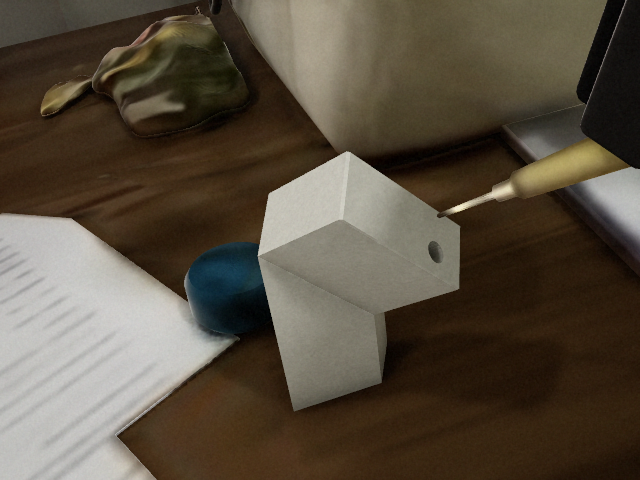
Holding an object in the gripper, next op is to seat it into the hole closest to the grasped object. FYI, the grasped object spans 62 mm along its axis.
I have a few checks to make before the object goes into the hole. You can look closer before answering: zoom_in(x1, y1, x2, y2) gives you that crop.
zoom_in(420, 160, 560, 300)
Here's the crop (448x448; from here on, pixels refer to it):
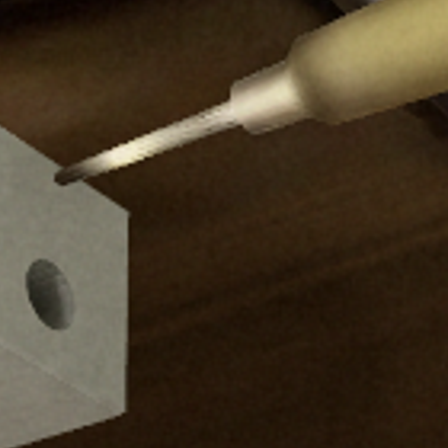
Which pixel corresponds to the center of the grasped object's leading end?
(53, 181)
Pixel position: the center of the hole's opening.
(50, 295)
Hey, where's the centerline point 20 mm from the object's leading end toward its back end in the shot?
(288, 92)
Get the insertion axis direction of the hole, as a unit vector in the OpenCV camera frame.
[-0.67, 0.29, 0.68]
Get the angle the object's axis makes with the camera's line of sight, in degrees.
59
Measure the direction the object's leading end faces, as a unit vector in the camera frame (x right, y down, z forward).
[-0.70, 0.29, 0.65]
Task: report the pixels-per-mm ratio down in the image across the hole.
13.7
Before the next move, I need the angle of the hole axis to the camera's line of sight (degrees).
56
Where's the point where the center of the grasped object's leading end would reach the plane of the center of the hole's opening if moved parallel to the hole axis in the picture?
(43, 185)
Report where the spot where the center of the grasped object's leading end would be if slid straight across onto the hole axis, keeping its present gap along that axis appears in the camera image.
(60, 291)
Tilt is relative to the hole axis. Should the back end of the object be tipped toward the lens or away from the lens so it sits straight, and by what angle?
Toward the lens, 2°
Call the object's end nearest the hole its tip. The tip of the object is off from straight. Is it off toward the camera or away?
toward
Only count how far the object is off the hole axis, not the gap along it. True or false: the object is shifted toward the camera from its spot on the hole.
False
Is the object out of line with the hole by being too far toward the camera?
No
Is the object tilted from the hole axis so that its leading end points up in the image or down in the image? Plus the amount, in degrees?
1° up
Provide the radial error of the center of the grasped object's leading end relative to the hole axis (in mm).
9
